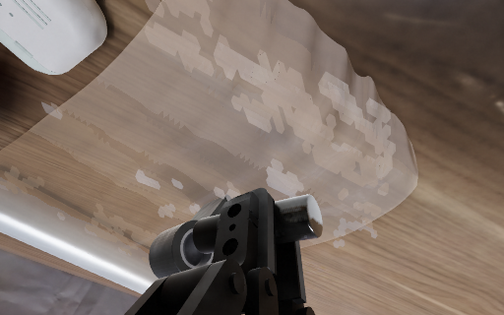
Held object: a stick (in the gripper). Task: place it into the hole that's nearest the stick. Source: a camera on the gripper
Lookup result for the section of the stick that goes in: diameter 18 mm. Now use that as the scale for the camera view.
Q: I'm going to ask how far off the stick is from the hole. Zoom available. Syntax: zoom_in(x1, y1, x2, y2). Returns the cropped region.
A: zoom_in(120, 75, 360, 315)
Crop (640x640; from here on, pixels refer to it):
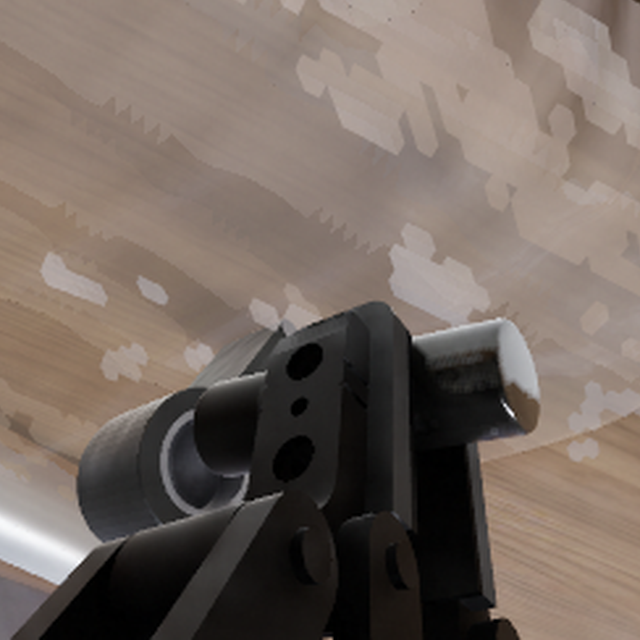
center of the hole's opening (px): (208, 461)
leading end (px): (222, 429)
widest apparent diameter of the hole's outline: 96 px
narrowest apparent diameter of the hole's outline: 78 px
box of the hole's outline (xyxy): [167, 414, 246, 510]
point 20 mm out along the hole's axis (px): (262, 446)
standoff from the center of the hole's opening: 20 mm
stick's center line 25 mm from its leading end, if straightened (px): (303, 403)
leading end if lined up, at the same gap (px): (263, 446)
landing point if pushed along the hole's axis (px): (169, 446)
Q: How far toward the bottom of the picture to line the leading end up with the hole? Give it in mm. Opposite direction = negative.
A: 5
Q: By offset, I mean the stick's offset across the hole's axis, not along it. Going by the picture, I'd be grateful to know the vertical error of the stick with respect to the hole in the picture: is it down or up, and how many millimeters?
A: Up, 5 mm
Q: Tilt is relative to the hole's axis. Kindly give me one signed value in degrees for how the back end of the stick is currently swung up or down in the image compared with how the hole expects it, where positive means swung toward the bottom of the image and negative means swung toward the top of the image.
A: +5°
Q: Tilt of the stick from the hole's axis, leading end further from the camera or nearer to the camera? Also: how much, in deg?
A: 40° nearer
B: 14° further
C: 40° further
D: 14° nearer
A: D
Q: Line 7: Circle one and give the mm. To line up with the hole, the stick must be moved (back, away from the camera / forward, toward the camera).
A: Back, away from the camera, 9 mm
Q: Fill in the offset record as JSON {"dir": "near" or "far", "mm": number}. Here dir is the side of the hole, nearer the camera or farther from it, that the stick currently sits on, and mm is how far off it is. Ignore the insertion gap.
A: {"dir": "near", "mm": 9}
